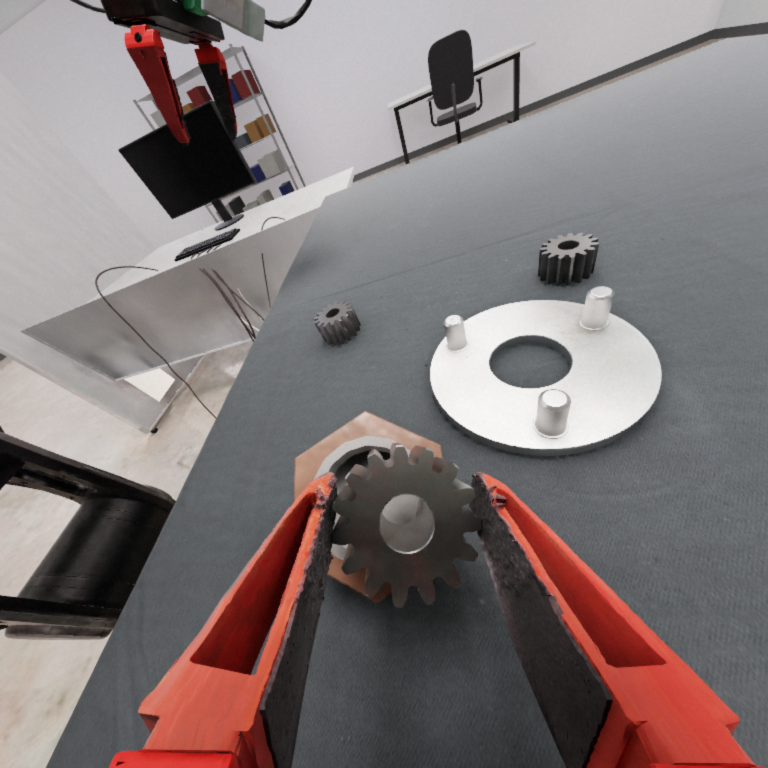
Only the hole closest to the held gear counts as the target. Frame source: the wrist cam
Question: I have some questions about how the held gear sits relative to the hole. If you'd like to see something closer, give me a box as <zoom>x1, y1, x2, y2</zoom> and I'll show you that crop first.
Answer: <zoom>280, 380, 520, 620</zoom>
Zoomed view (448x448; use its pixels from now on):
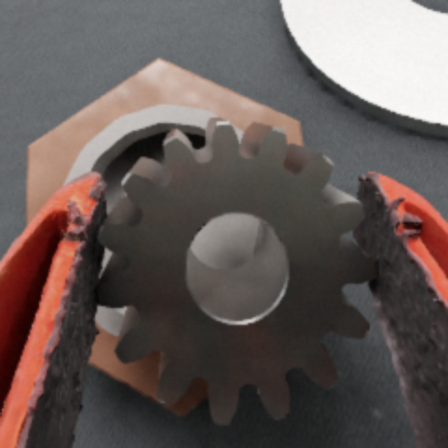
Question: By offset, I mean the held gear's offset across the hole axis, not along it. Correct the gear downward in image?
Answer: No
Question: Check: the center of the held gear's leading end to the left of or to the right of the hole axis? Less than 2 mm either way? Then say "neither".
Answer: right
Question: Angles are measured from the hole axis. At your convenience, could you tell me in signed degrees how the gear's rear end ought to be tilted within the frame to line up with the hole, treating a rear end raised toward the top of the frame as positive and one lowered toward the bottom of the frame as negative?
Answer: +10°
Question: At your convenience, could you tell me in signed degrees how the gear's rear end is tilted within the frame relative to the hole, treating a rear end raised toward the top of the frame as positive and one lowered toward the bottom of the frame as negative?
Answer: -10°
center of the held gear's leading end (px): [224, 228]
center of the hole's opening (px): [169, 218]
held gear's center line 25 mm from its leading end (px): [236, 266]
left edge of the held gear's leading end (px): [114, 229]
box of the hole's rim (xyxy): [75, 122, 264, 325]
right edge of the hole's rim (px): [264, 218]
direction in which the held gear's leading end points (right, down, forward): [-0.02, 0.18, 0.98]
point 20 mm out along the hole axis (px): [161, 219]
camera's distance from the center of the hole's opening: 13.2 cm
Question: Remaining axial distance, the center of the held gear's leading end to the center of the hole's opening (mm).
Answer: Unclear when looking along the axis: probably 15 to 29 mm. A look from the side would help.
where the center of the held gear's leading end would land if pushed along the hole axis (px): [222, 225]
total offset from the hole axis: 12 mm
